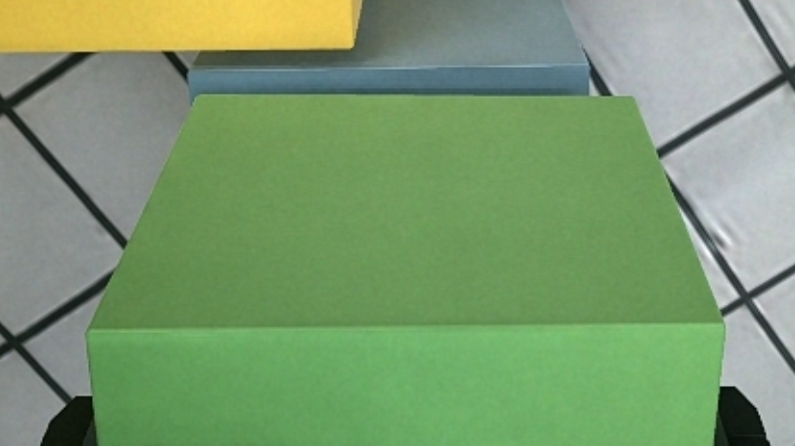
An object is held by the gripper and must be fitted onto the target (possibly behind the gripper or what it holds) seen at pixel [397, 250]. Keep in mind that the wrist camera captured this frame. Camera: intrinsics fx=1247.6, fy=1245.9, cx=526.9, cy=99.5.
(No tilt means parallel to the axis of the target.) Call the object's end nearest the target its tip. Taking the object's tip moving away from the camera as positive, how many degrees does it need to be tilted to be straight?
3°

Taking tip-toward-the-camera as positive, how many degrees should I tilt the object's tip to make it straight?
-3 degrees

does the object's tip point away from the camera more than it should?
no

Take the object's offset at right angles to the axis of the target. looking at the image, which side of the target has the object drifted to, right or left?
right

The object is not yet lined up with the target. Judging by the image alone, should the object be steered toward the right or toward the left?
Toward the left
